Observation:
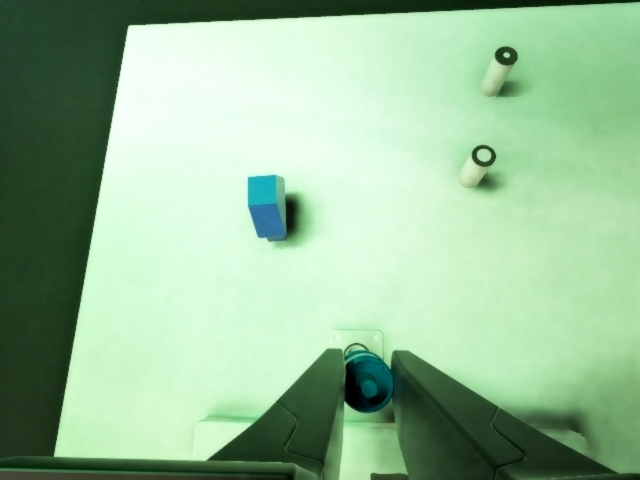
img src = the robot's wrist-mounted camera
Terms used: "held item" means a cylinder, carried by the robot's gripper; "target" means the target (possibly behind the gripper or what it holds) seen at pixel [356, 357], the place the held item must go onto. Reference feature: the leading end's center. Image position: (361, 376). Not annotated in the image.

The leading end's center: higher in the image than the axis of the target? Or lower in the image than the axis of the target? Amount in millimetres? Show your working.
Leading end at (361, 376), target at (356, 357)
Gap along the axis ≈ 6.3 mm
Pushed straight on, it lands at (361, 375)
Its miss has a component of 17.7 px toward the bottom of the picture
Scale that way ≈ 3.54 px/mm
Offset = 17.7 / 3.54 = 5.0 mm
So: lower, 5.0 mm

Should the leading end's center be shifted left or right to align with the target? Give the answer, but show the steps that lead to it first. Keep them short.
Leading end at (361, 376), target at (356, 357)
Gap along the axis ≈ 6.3 mm
Pushed straight on, it lands at (361, 375)
Its miss has a component of 3.9 px right
Scale that way ≈ 3.4 px/mm
Offset = 3.9 / 3.4 = 1.1 mm
So: left

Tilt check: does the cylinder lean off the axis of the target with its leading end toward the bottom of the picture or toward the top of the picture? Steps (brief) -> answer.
Leading end at (361, 376)
20 mm back along its center line: (369, 387)
If it were straight, that would be at (363, 381)
The difference has a component of 5.9 px toward the bottom of the picture
At about 4.57 px/mm, that's 5.9 / 4.57 = 1.3 mm
Its rear end leans asin(1.3 / 20) = 4° that way, so its leading end points toward the top of the picture
So: up

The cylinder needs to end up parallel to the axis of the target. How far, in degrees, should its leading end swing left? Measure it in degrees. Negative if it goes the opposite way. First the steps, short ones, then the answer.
Leading end at (361, 376)
20 mm back along its center line: (369, 387)
If it were straight, that would be at (363, 381)
The difference has a component of 5.7 px right
At about 4.34 px/mm, that's 5.7 / 4.34 = 1.3 mm
Its rear end leans asin(1.3 / 20) = 4° that way, so its leading end points left
So: -4

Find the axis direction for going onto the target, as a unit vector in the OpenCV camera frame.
[0.08, 0.26, 0.96]

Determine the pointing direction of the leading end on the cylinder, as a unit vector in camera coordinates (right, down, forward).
[0.01, 0.20, 0.98]

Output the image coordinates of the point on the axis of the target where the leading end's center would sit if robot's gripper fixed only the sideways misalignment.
(356, 357)
